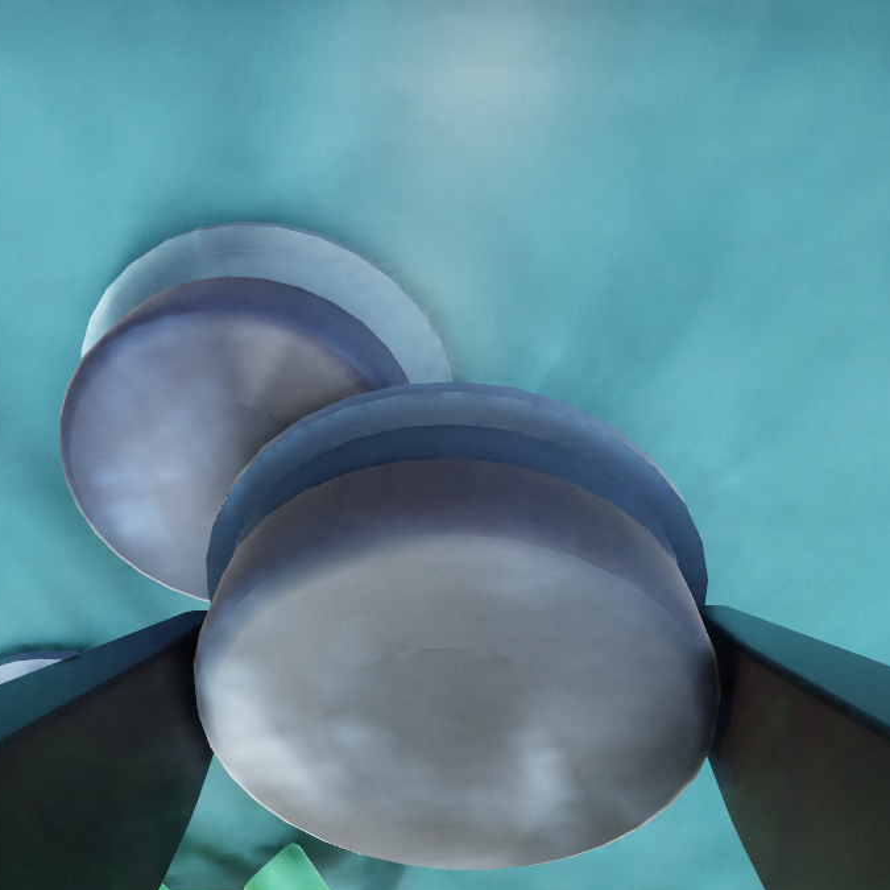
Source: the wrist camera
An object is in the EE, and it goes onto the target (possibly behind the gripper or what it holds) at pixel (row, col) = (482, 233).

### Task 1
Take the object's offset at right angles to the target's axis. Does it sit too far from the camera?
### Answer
Yes.
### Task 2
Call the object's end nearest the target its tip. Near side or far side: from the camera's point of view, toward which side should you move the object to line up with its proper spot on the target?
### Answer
Near side
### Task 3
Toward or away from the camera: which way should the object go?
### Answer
Toward the camera
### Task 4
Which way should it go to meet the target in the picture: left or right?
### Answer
Left
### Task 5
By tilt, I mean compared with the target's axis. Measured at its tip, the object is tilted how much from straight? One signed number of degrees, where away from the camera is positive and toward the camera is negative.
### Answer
-2°
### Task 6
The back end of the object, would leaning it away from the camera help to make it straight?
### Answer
No
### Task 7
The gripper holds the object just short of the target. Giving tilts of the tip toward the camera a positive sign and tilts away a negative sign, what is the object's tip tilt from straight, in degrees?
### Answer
+2°
